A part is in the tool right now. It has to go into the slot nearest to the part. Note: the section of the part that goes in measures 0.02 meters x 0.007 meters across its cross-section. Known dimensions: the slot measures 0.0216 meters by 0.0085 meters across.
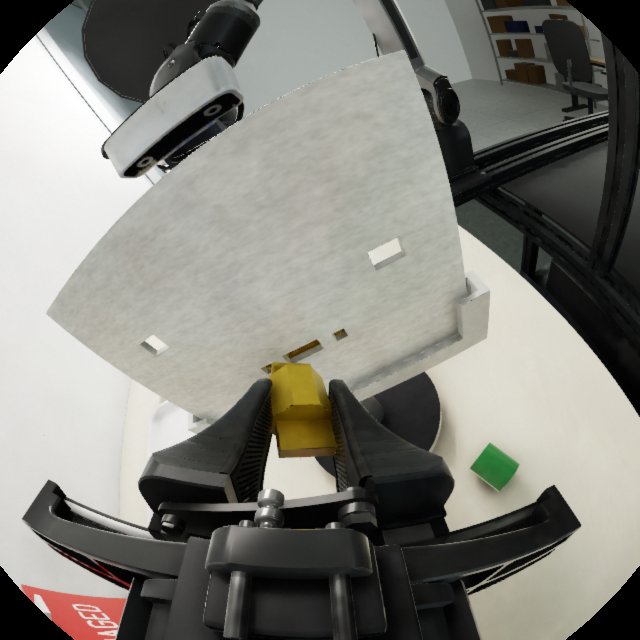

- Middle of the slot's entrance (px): [303, 352]
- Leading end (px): [290, 367]
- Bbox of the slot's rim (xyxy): [282, 340, 323, 364]
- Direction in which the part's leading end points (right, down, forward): [-0.20, -0.48, 0.85]
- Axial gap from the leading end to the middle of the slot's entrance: 12.7 mm
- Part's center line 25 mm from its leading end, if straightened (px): [297, 409]
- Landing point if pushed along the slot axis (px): [288, 348]
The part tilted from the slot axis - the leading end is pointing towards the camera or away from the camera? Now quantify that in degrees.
14° away
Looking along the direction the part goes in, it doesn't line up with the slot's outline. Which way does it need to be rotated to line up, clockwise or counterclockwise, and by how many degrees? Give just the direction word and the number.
counterclockwise 41
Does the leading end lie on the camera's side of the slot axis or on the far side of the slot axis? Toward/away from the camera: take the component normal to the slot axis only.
Camera's side
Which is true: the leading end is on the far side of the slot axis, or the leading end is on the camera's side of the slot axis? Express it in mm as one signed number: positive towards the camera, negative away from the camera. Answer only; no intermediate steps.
5.6
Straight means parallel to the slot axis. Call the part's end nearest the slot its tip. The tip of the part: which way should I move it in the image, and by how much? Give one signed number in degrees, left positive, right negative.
-2°
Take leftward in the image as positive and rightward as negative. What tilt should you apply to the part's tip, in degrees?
-2°
